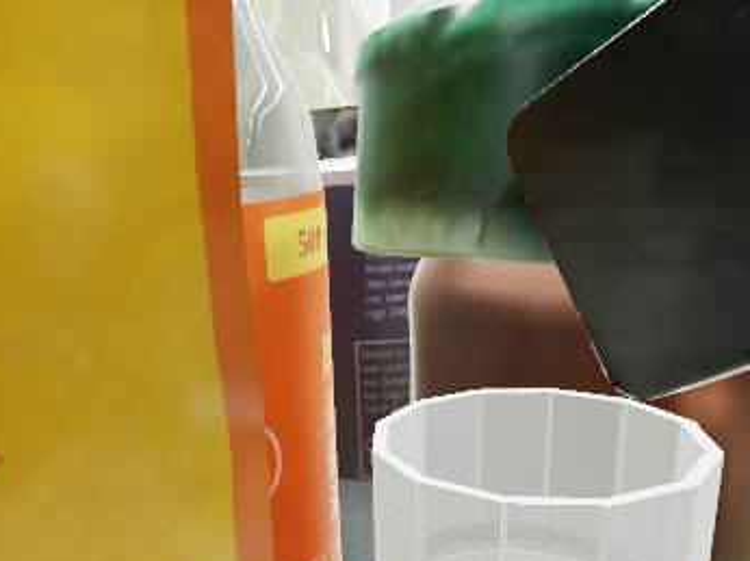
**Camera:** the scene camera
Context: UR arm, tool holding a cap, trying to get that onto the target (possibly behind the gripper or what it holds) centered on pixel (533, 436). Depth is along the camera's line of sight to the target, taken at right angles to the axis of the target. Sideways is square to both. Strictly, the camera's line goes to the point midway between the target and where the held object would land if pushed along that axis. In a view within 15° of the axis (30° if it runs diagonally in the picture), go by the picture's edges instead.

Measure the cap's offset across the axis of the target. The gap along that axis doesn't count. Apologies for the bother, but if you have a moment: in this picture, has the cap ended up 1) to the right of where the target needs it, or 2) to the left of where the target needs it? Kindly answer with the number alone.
1
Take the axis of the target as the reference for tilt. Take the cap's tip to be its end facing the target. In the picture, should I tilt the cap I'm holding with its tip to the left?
No
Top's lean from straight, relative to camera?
5.9° away from the camera.
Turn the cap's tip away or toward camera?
away
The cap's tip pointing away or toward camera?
toward
